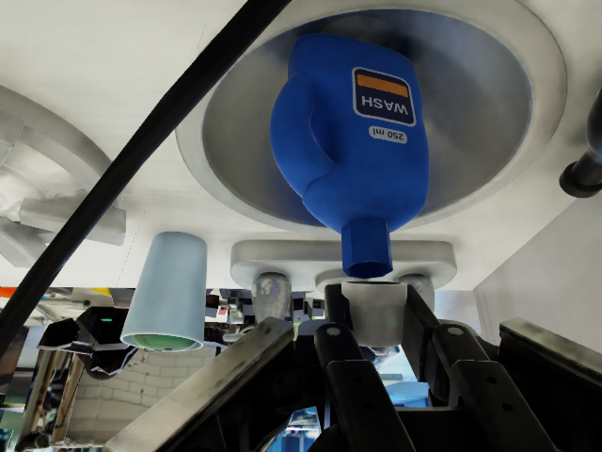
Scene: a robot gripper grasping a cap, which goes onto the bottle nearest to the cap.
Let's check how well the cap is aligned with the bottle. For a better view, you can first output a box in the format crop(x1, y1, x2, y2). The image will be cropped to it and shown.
crop(300, 240, 440, 380)
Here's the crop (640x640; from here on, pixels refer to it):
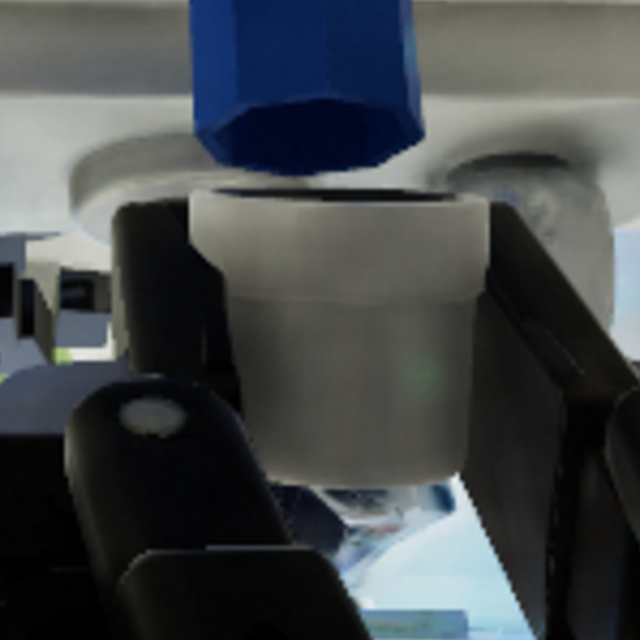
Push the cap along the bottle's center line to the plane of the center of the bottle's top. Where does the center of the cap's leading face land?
(332, 137)
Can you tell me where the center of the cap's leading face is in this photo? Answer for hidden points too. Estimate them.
(336, 194)
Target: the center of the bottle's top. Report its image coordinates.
(309, 137)
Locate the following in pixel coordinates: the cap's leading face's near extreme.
(333, 203)
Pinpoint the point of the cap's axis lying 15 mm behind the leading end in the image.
(337, 370)
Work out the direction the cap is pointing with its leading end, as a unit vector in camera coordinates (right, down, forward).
[0.01, -1.00, 0.08]
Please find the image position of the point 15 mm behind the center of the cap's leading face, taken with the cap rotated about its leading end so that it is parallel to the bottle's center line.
(350, 366)
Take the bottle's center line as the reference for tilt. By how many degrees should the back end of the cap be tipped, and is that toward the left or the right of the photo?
4°, toward the right.
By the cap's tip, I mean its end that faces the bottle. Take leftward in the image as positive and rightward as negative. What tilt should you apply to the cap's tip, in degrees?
4°
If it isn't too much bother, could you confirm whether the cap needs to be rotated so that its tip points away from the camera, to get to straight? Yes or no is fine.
Yes
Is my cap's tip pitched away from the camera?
No.
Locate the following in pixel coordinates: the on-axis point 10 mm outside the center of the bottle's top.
(317, 246)
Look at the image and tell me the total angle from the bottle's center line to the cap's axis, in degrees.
24
